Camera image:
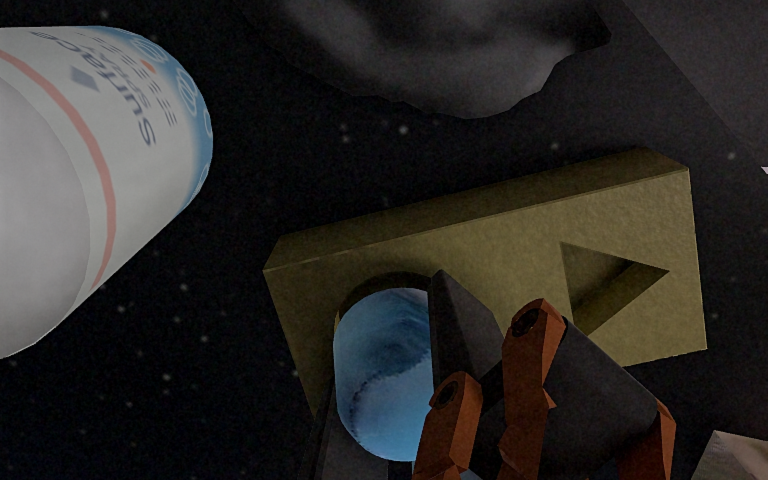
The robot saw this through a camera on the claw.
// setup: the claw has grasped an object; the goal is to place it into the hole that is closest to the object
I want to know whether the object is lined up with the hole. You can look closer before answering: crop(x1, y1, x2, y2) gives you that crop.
crop(280, 210, 550, 480)
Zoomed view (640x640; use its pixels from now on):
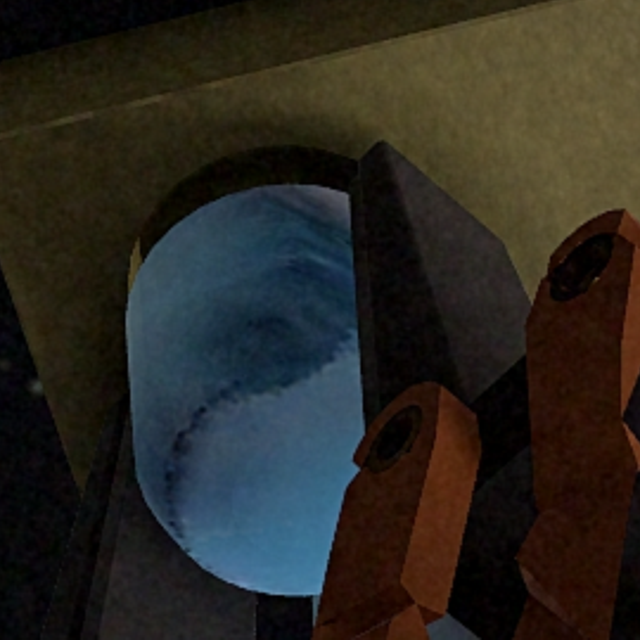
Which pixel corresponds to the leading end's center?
x=280, y=317
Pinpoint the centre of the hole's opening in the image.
x=284, y=289
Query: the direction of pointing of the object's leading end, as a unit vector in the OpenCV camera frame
[-0.10, -0.44, 0.89]
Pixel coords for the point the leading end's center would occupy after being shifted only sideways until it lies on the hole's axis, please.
x=284, y=318
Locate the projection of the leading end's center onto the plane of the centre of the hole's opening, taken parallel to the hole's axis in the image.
x=279, y=289
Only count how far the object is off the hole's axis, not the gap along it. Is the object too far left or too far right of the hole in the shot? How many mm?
Left, 1 mm
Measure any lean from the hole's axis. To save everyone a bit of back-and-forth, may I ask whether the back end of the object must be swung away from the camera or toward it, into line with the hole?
Toward
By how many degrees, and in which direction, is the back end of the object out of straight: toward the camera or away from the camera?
7°, away from the camera
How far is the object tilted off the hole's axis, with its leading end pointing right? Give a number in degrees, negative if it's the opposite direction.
-6
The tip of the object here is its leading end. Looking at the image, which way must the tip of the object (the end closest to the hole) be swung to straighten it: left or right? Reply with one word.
right
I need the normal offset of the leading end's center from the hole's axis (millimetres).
1
